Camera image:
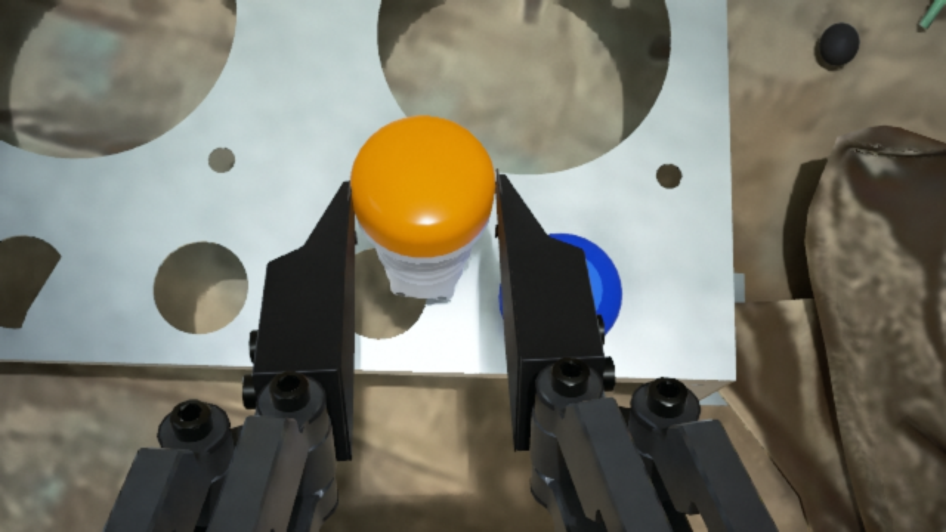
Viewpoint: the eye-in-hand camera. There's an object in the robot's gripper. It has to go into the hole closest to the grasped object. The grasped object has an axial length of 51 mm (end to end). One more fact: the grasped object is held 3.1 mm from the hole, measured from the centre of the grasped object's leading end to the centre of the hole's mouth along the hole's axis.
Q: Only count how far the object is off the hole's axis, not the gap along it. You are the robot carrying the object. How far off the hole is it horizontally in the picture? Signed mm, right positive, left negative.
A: +10.1 mm
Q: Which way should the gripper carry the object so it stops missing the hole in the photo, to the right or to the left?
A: It should carry it to the left.
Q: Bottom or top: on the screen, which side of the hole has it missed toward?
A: top
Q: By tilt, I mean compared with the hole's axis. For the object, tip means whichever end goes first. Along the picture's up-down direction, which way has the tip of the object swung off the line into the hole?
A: Downward
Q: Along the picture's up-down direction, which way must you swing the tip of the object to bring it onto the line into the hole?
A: Upward
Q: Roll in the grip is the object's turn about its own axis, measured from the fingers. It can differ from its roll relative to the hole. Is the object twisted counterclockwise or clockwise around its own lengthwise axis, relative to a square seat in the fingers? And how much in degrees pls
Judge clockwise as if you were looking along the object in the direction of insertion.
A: 8° clockwise
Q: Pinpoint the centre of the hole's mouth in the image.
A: (380, 293)
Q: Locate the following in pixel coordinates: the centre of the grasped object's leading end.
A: (424, 277)
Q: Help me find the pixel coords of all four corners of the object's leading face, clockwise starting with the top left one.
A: (397, 251), (457, 257), (452, 303), (391, 297)
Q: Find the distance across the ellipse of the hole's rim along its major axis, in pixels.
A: 95
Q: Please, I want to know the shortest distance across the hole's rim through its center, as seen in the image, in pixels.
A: 92
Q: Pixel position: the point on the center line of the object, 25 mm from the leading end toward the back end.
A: (423, 229)
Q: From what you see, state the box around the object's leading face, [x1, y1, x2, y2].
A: [391, 251, 457, 303]
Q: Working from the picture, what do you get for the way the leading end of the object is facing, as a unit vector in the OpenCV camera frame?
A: [-0.04, 0.40, 0.91]
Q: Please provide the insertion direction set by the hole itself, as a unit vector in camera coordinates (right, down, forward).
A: [-0.04, 0.20, 0.98]
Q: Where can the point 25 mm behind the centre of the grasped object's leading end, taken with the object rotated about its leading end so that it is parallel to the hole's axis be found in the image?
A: (423, 254)
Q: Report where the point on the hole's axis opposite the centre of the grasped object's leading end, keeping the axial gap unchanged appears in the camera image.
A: (379, 290)
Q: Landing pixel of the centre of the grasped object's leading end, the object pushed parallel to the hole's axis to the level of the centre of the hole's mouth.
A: (424, 279)
